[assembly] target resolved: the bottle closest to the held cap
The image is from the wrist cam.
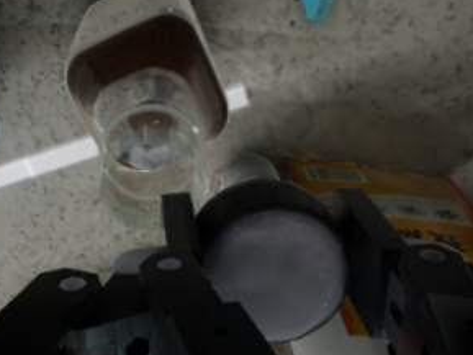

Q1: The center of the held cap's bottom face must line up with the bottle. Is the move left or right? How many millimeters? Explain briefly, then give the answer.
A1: Leading end at (260, 247), bottle at (151, 189)
Gap along the axis ≈ 43.0 mm
Pushed straight on, it lands at (238, 177)
Its miss has a component of 87.4 px right
Scale that way ≈ 3.08 px/mm
Offset = 87.4 / 3.08 = 28.4 mm
Answer: Left, 28.4 mm
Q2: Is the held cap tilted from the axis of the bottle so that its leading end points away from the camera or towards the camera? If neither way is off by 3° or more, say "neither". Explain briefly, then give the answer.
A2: Leading end at (260, 247)
10 mm back along its center line: (267, 264)
If it were straight, that would be at (267, 268)
The difference has a component of 3.3 px towards the camera
At about 3.32 px/mm, that's 3.3 / 3.32 = 1.0 mm
Its back end leans asin(1.0 / 10) = 6° that way, so its leading end points away from the camera
Answer: Away
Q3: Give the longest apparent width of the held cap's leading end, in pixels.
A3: 150 px
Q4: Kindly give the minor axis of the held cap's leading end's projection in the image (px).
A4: 132 px
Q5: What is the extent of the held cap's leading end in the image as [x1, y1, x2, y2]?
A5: [185, 177, 335, 311]
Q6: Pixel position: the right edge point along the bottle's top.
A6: (204, 180)
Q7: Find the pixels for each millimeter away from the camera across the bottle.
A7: 2.7
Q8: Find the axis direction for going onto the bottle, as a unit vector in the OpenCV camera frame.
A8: [-0.03, -0.45, 0.89]
